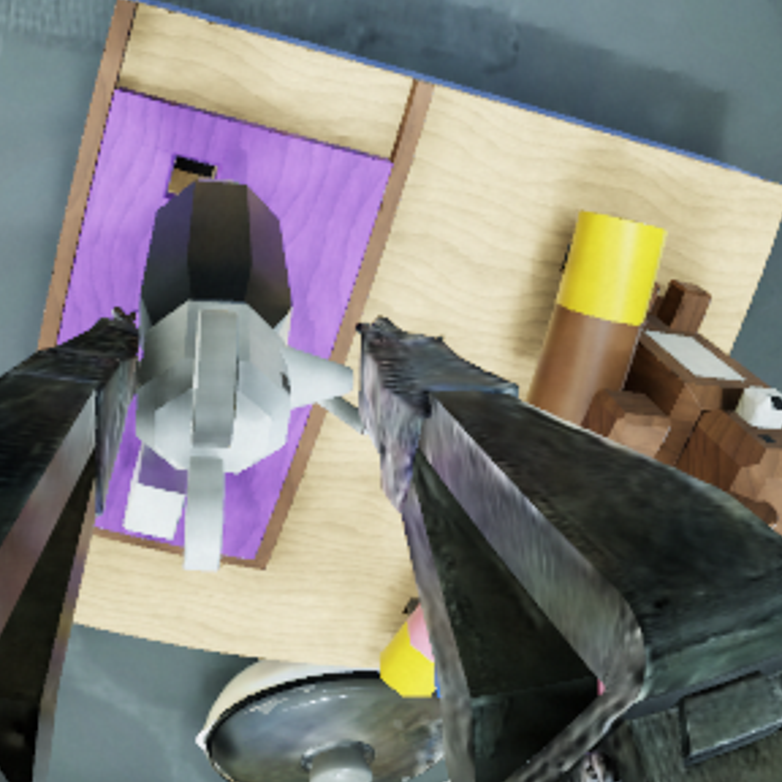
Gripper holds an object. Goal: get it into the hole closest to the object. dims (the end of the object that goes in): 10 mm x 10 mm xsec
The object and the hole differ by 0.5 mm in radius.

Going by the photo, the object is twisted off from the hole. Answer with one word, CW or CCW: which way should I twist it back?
CW
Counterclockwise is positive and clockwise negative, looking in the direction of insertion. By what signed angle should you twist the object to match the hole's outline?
-10.5°
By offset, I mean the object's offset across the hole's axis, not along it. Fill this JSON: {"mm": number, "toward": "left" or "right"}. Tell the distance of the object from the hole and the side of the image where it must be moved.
{"mm": 7, "toward": "left"}
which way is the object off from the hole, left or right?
right
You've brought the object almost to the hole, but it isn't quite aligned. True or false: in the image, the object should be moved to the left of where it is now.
True
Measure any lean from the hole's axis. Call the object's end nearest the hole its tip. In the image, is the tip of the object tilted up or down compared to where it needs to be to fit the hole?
up
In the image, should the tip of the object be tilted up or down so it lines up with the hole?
down
